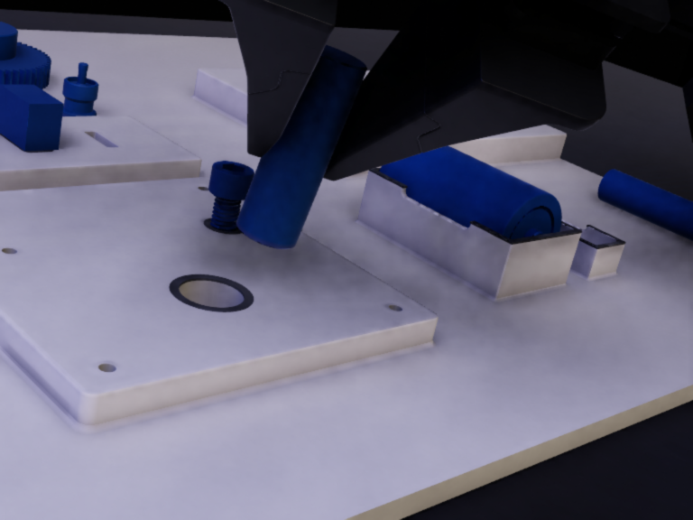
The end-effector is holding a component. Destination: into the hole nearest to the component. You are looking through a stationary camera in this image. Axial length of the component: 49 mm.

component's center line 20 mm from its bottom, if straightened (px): (280, 160)
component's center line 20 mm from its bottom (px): (293, 164)
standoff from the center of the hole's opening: 18.8 mm
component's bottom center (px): (265, 234)
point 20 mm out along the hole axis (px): (224, 221)
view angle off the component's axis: 70.1 deg
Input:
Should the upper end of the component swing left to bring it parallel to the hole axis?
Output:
yes
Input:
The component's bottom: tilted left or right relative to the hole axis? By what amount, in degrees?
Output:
left, 9.9 deg
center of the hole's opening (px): (211, 292)
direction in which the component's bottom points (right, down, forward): [-0.37, 0.87, 0.33]
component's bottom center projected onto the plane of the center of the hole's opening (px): (252, 301)
